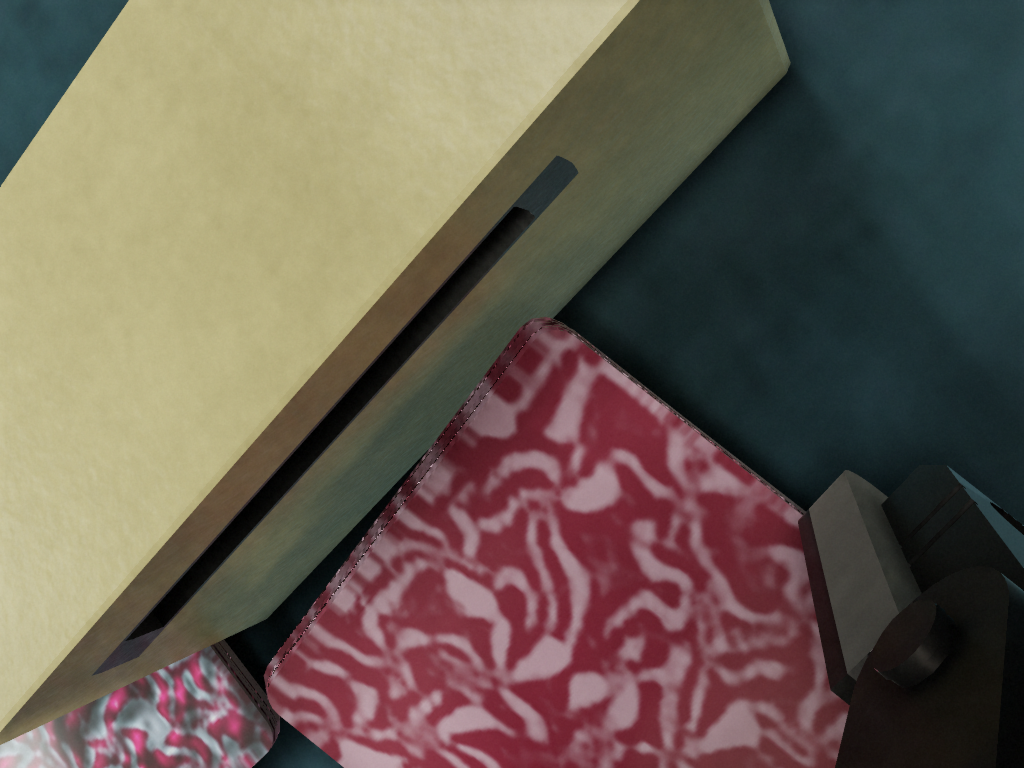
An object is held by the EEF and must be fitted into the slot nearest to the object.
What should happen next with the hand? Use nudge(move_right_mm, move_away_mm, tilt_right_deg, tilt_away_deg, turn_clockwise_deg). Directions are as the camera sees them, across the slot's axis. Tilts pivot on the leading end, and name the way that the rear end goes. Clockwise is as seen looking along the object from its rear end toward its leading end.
nudge(-0.7, -14.9, -11, -8, 1)
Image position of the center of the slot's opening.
(318, 441)
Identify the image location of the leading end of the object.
(383, 507)
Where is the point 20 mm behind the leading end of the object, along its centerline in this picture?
(524, 620)
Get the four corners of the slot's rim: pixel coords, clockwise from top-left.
(514, 206), (538, 213), (164, 626), (122, 644)
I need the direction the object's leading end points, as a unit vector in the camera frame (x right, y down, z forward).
[-0.79, -0.62, 0.03]
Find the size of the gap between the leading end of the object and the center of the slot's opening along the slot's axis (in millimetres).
6.2
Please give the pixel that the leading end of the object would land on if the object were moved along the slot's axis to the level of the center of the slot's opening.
(347, 466)
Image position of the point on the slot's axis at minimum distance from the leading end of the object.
(358, 489)
